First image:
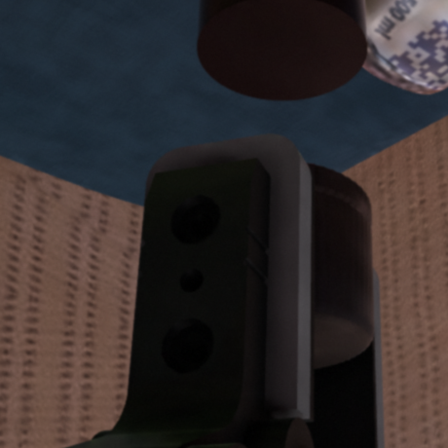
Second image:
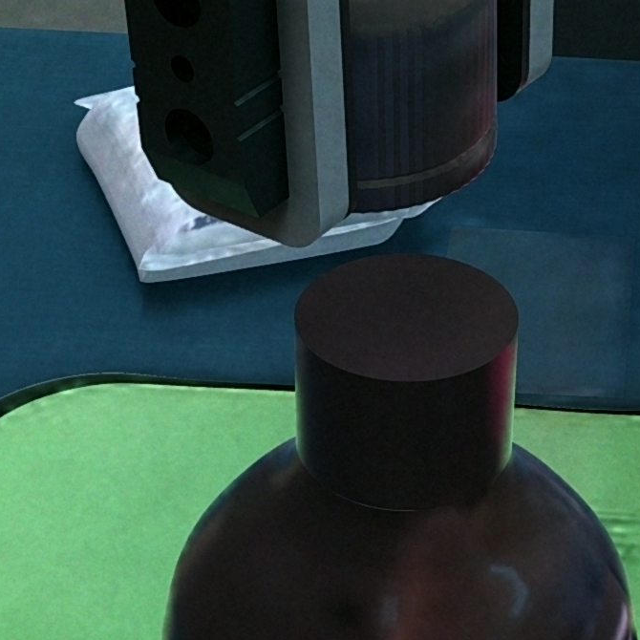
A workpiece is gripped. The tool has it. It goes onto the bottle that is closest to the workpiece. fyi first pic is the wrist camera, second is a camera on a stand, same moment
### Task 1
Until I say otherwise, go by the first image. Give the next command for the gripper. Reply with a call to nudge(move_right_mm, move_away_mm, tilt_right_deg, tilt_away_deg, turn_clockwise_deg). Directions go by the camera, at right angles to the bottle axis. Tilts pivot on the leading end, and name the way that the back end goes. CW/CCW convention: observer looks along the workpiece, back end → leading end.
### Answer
nudge(2.1, -5.8, 0, -1, 0)
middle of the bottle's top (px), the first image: (282, 53)
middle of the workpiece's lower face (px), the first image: (267, 207)
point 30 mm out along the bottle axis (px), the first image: (280, 217)
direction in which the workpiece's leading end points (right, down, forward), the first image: [-0.01, -0.92, 0.40]
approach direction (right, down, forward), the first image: [-0.01, -0.91, 0.41]
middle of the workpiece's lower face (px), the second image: (355, 142)
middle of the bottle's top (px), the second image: (406, 314)
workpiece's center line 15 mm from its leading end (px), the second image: (353, 27)
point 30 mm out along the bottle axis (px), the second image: (407, 101)
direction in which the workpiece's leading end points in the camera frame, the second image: [0.00, 0.81, 0.59]
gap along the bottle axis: 25 mm
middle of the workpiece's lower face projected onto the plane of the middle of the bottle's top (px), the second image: (358, 321)
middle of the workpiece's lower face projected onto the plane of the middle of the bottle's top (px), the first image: (269, 74)
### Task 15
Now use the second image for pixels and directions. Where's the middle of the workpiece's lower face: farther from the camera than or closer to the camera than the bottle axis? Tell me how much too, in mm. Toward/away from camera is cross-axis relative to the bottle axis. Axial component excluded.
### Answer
closer, 2 mm
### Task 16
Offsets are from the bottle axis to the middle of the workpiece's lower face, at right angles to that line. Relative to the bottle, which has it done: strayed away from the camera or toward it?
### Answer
toward
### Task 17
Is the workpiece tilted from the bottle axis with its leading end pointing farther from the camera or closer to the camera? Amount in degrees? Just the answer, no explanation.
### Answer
farther, 0.6°
